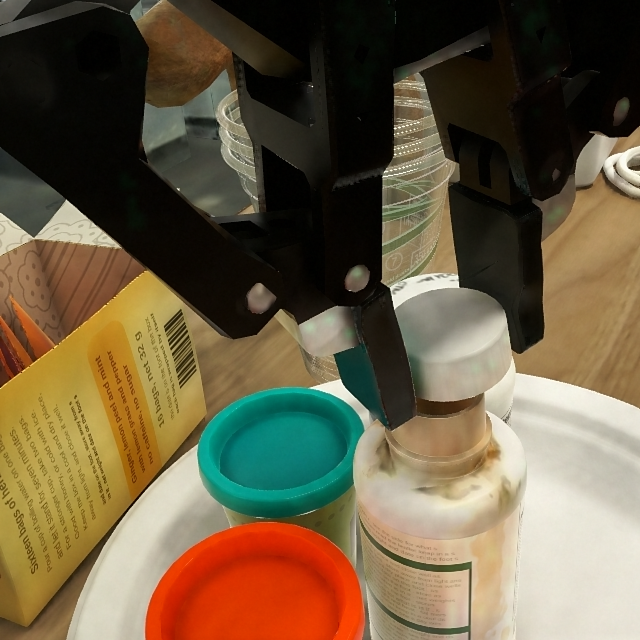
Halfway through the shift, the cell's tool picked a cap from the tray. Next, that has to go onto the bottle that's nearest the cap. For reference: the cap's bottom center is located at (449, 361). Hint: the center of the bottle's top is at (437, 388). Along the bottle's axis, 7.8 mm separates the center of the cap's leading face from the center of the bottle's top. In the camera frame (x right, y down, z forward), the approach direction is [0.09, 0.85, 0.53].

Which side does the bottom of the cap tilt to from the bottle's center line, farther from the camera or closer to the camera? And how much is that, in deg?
5° farther

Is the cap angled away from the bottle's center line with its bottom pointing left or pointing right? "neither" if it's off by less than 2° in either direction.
right

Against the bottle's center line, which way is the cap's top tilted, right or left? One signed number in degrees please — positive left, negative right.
7

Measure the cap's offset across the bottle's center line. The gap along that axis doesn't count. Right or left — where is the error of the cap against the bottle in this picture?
Right

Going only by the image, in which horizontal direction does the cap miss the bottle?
Rightward

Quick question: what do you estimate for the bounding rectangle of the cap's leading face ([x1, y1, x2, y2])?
[390, 324, 511, 402]

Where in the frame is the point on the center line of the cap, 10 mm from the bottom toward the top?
(444, 326)

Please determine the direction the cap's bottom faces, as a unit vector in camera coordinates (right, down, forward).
[0.22, 0.79, 0.57]

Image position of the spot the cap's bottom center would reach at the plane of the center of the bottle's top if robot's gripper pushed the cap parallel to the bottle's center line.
(449, 388)

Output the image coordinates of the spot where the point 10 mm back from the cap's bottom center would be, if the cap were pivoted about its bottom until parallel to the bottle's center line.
(449, 323)

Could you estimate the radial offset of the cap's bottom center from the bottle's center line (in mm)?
2.9
